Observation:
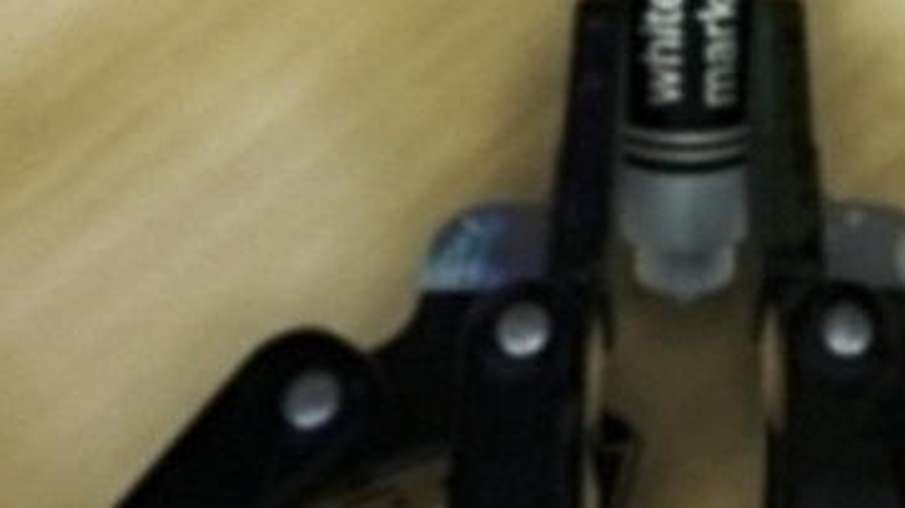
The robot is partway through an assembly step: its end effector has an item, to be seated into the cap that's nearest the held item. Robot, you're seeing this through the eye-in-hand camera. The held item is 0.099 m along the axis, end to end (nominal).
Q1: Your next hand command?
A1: Tilt the item's tail end 14 deg to the right and 13 deg further from the camera, pivoting on its leading end. Move the item 9 mm to the left and 1 mm nearer to the camera. Then slide it straight in.
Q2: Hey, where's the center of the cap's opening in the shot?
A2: [584, 423]
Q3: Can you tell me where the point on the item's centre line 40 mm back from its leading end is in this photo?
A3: [687, 11]
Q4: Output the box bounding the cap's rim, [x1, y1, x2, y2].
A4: [534, 402, 633, 446]
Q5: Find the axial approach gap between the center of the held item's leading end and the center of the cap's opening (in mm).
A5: 18 mm
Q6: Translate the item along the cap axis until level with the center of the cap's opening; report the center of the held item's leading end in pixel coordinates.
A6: [649, 437]
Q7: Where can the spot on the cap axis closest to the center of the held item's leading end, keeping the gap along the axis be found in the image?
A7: [621, 287]
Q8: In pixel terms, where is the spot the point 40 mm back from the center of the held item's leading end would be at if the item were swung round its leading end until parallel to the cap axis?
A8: [760, 15]
